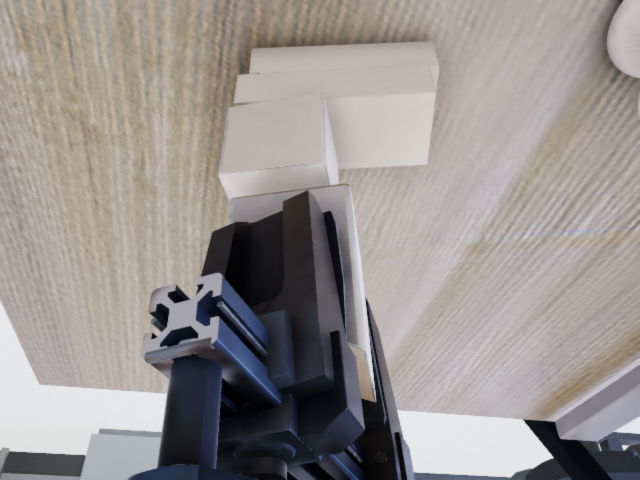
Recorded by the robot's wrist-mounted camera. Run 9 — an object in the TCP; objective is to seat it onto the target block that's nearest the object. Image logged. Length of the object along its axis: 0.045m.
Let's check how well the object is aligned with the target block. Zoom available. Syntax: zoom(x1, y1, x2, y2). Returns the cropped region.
zoom(130, 100, 370, 340)
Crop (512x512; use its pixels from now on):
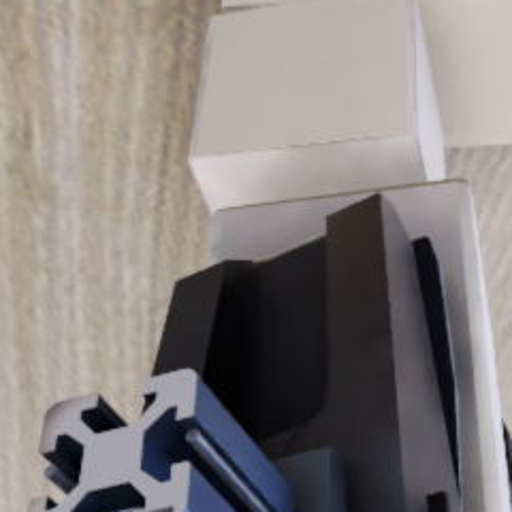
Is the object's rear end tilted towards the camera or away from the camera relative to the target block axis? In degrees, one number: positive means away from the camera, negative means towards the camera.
-1
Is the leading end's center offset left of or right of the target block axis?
Right
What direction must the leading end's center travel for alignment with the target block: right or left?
Left
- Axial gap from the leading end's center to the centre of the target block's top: 11.6 mm
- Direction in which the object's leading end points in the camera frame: [-0.03, -0.76, 0.64]
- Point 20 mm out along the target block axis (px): [321, 349]
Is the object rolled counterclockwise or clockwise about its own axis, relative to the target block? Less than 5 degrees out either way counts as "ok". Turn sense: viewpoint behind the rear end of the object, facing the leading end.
ok
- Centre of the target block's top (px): [326, 226]
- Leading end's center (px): [359, 276]
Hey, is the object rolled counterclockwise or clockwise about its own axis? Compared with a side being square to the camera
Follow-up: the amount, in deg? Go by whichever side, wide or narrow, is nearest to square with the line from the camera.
Counterclockwise, 10 degrees
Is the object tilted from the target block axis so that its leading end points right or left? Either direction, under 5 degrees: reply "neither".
neither
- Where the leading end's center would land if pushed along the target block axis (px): [360, 207]
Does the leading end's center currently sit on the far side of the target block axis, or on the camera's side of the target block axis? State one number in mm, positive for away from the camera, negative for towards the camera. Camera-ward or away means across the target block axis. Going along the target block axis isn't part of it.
-3.9
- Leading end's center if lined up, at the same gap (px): [323, 295]
